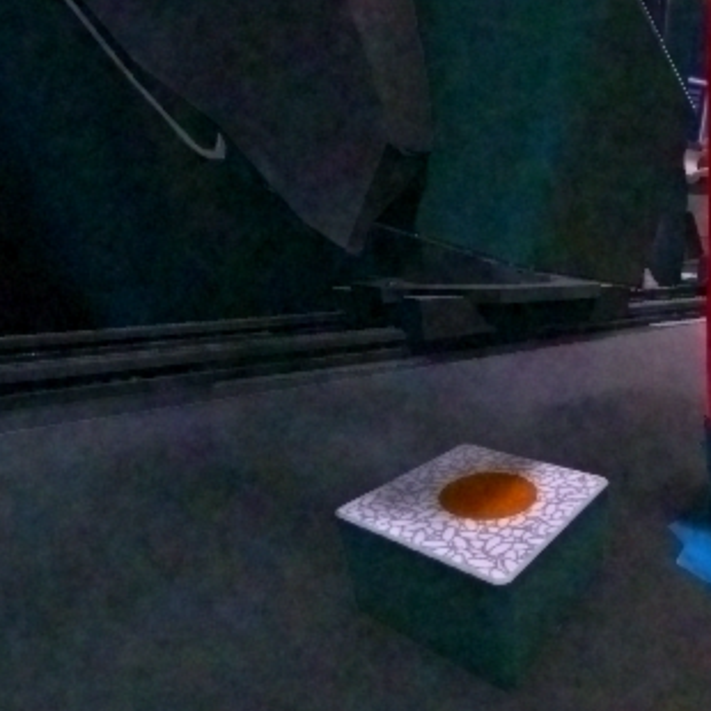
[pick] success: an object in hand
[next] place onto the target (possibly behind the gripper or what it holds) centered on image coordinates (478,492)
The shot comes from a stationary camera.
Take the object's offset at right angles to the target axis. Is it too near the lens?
Yes

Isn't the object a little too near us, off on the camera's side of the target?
Yes

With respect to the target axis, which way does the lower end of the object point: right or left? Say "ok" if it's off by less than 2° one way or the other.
left

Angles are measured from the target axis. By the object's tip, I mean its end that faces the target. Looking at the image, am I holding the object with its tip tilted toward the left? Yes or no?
Yes

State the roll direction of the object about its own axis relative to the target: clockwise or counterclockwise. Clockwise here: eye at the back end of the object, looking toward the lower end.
counterclockwise

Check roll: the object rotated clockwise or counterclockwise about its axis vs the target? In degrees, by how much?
counterclockwise, 3°

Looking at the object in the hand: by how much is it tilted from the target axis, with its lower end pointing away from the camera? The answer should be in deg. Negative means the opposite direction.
5

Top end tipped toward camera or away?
toward

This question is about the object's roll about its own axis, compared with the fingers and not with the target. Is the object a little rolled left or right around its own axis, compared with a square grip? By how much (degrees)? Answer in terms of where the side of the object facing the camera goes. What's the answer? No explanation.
left, 1°

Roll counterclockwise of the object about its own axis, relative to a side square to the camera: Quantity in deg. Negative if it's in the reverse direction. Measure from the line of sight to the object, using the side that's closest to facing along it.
-35
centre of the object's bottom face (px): [473, 245]
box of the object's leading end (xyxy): [245, 184, 640, 290]
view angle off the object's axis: 88°
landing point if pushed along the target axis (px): [491, 507]
